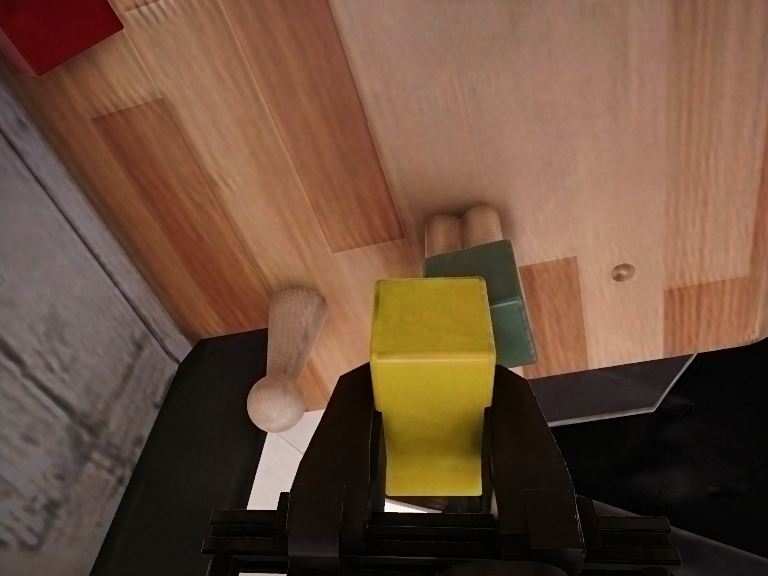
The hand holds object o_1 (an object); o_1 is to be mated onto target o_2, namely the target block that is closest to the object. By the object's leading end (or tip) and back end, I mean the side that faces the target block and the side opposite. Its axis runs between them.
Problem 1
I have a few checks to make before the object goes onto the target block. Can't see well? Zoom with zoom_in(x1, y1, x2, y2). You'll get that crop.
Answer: zoom_in(190, 166, 600, 576)
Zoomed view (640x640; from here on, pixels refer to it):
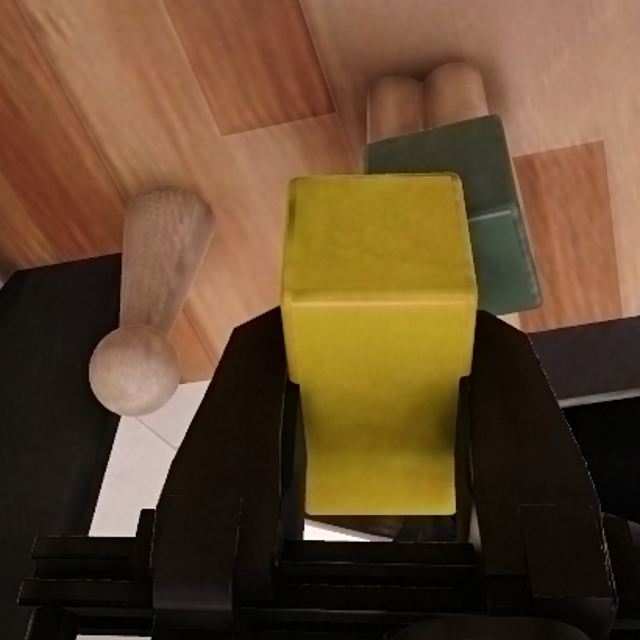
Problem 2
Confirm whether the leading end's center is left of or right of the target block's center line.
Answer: left
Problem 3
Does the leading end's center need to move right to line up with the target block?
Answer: yes
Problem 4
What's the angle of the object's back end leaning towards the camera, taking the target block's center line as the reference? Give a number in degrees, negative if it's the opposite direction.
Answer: -1
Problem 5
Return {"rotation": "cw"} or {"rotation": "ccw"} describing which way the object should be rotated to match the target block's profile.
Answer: {"rotation": "ccw"}
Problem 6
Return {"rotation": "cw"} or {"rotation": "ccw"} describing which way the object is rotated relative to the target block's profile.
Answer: {"rotation": "cw"}
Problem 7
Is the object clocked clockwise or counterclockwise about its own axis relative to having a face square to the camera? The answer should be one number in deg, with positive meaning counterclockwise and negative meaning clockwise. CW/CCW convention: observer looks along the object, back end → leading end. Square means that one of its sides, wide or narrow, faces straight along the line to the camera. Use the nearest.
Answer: -1
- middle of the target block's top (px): (455, 276)
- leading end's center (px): (375, 293)
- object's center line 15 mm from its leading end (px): (377, 356)
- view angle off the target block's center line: 46 degrees
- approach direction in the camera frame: [0.05, -0.65, 0.76]
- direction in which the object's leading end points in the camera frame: [0.03, -0.66, 0.75]
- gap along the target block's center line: 3.4 mm
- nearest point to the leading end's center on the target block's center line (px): (457, 289)
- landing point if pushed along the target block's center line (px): (375, 280)
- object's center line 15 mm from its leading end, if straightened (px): (376, 356)
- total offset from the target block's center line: 15.2 mm
